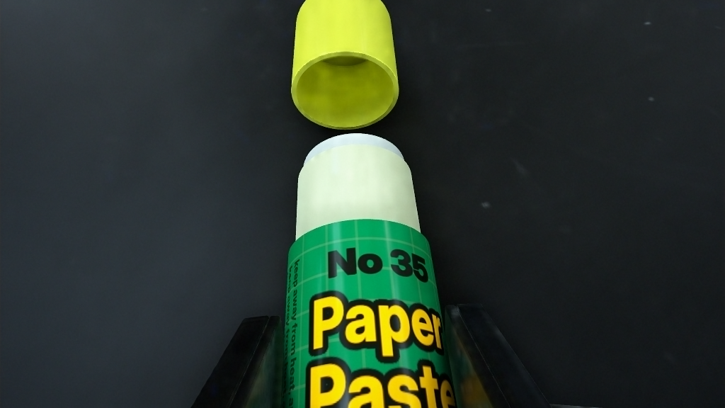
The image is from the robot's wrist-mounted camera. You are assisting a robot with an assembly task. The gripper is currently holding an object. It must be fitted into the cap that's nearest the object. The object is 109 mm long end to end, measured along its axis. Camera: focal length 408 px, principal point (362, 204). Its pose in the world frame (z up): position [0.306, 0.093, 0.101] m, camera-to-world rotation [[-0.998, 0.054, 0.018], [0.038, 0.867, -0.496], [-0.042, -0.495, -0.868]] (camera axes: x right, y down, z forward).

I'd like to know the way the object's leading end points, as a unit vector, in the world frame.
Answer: [0.02, -1.00, -0.09]
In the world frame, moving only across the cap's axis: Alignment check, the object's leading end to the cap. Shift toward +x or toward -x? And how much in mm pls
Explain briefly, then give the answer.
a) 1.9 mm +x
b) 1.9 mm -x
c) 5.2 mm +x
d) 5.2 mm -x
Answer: Move to the right ≈ -1.8 mm, along [-1.00, 0.00, -0.05]
Move away from the viewer ≈ 2.6 mm, along [0.05, 0.00, -1.00]
x: -1.8 × -1.0 + 2.6 × 0.05 = 1.9 mm
So: a
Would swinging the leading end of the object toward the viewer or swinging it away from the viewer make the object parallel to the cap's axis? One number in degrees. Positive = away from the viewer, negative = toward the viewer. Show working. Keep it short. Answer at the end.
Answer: If it were straight, the object would be seen about 55° from end-on
It's seen about 50° from end-on
Its rear end leans 55 - 50 = 5° toward the viewer, so its leading end points away from the viewer
So: -5
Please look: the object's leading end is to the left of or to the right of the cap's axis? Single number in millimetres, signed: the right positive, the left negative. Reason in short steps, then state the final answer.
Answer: Leading end at (354, 167), cap at (345, 95)
Gap along the axis ≈ 26.7 mm
Pushed straight in, it lands at (351, 88)
Its miss has a component of 6.2 px to the right
Scale that way ≈ 3.56 px/mm
Offset = 6.2 / 3.56 = 1.7 mm
So: +1.7
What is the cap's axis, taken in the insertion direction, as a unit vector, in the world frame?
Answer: [0.00, -1.00, 0.00]
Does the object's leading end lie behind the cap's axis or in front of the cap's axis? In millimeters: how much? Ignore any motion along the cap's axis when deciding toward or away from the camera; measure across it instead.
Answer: In front, 2.6 mm
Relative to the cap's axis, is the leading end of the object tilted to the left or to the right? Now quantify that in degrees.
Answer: Left, 1°
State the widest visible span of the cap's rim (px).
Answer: 97 px
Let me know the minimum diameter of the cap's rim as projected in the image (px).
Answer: 70 px
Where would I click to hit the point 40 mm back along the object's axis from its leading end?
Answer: (363, 329)
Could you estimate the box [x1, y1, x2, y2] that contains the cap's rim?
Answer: [296, 56, 393, 126]
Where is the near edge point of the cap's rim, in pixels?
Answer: (343, 55)
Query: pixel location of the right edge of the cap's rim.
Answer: (394, 94)
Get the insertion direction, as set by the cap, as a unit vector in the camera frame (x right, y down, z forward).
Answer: [-0.04, -0.87, 0.49]
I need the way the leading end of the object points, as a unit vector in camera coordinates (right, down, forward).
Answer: [-0.06, -0.82, 0.57]
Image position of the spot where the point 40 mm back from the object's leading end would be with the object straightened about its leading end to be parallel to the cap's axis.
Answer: (359, 334)
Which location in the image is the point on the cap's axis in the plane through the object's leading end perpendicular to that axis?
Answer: (347, 173)
